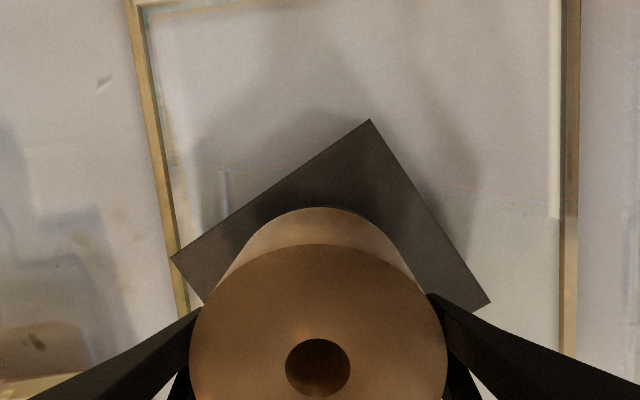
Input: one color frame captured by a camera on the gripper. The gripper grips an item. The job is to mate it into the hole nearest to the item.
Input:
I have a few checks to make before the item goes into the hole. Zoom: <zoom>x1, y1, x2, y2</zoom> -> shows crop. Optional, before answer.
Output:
<zoom>180, 120, 460, 400</zoom>
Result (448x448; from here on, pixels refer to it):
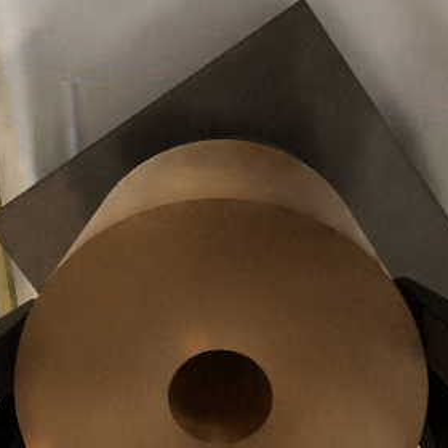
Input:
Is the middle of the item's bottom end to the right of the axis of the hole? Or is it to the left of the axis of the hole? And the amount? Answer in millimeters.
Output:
0.0 mm
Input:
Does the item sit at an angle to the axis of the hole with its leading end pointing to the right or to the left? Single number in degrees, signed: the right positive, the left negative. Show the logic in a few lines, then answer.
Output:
Leading end at (223, 277)
30 mm back along its center line: (221, 341)
If it were straight, that would be at (210, 341)
The difference has a component of 11.4 px to the right
At about 5.18 px/mm, that's 11.4 / 5.18 = 2.2 mm
Its tail end leans asin(2.2 / 30) = 4° that way, so its leading end points to the left
Answer: -4
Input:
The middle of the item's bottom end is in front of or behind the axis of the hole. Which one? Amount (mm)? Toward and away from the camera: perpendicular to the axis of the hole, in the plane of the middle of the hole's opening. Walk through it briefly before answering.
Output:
Leading end at (223, 277), hole at (227, 256)
Gap along the axis ≈ 22.6 mm
Pushed straight in, it lands at (230, 243)
Its miss has a component of 12.9 px toward the viewer
Scale that way ≈ 3.38 px/mm
Offset = 12.9 / 3.38 = 3.8 mm
Answer: In front, 3.8 mm
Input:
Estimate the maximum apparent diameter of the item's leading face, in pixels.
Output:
282 px
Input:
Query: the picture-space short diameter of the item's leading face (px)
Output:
264 px
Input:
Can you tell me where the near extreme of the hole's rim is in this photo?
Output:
(252, 137)
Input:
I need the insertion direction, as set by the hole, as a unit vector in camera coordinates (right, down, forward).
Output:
[0.08, -0.17, 0.98]
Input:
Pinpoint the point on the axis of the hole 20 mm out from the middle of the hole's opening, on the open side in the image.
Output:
(221, 286)
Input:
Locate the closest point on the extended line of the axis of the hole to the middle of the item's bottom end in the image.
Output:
(220, 291)
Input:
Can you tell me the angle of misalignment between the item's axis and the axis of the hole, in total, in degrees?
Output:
4°
